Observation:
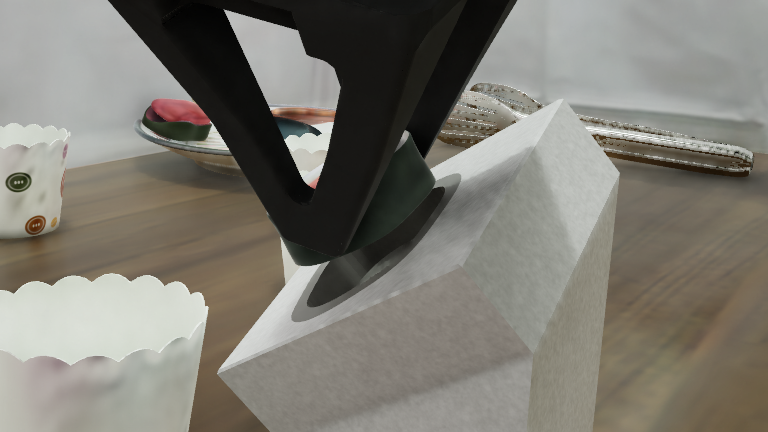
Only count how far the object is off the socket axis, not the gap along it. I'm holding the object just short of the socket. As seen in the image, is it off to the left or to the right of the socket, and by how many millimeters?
To the right, 1.8 mm
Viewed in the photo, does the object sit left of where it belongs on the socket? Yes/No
No
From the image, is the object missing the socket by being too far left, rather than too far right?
No
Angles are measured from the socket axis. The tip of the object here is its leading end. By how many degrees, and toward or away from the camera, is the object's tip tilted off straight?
3 degrees, away from the camera.
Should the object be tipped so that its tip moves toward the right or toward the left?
Its tip should move toward the right.
